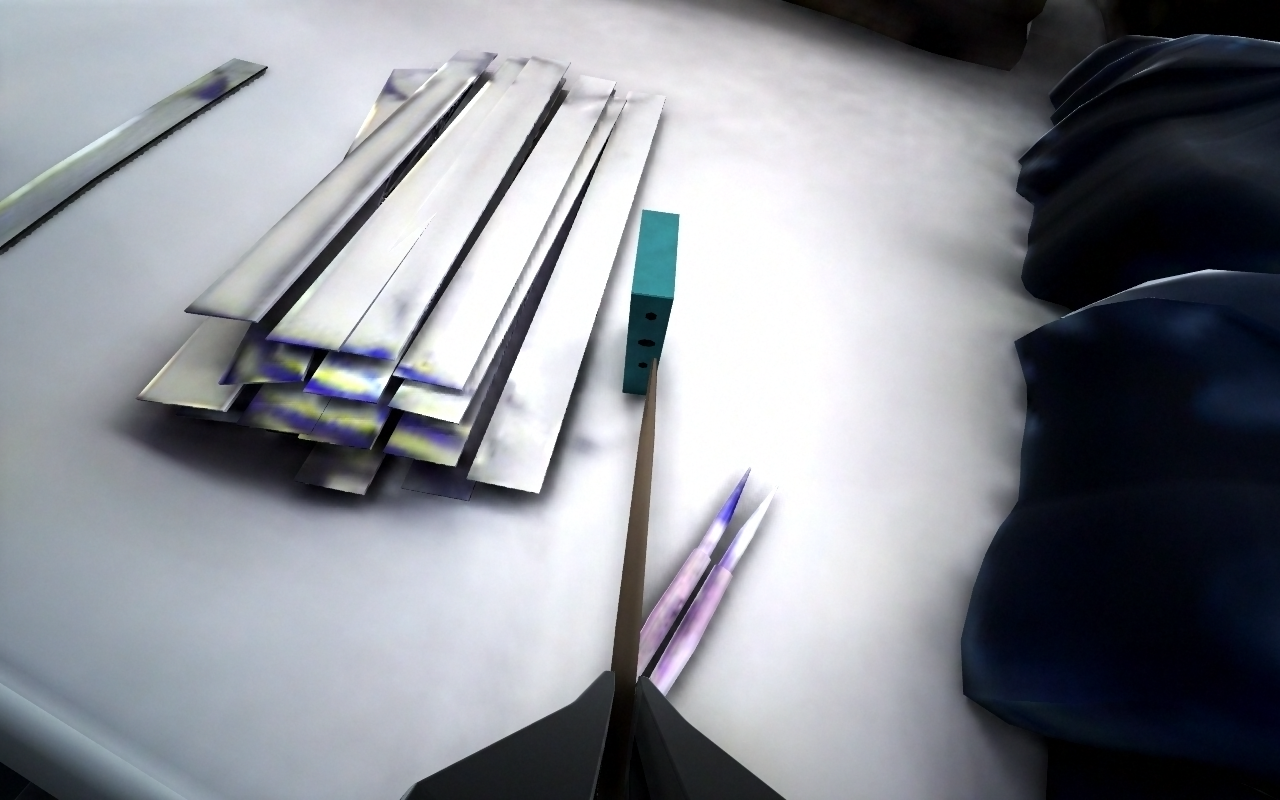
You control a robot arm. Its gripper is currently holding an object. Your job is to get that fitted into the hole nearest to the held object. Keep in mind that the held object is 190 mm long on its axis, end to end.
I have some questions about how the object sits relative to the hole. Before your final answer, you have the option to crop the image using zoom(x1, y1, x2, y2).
zoom(590, 310, 720, 440)
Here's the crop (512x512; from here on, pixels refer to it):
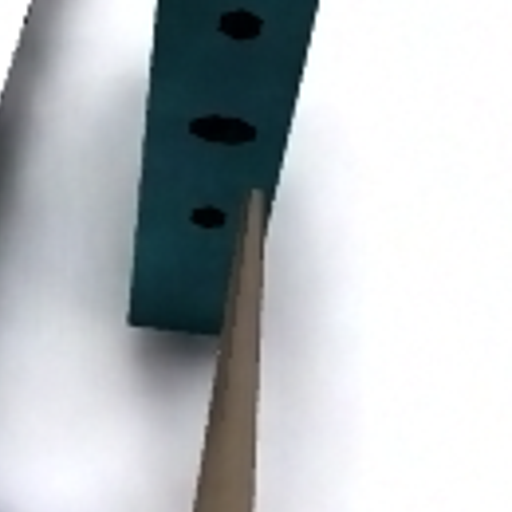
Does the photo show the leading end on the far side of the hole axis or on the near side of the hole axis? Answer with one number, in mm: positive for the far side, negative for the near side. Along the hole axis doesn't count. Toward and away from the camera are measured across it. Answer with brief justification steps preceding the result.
Leading end at (254, 196), hole at (223, 130)
Gap along the axis ≈ 5.5 mm
Pushed straight in, it lands at (258, 153)
Its miss has a component of 20.0 px to the far side
Scale that way ≈ 5.76 px/mm
Offset = 20.0 / 5.76 = 3.5 mm
Answer: 3.5
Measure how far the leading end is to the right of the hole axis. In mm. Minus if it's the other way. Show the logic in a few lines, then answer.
Leading end at (254, 196), hole at (223, 130)
Gap along the axis ≈ 5.5 mm
Pushed straight in, it lands at (258, 153)
Its miss has a component of 37.2 px right
Scale that way ≈ 9.62 px/mm
Offset = 37.2 / 9.62 = 3.9 mm
Answer: 3.9
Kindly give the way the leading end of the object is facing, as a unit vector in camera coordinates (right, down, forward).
[0.10, -0.88, 0.47]
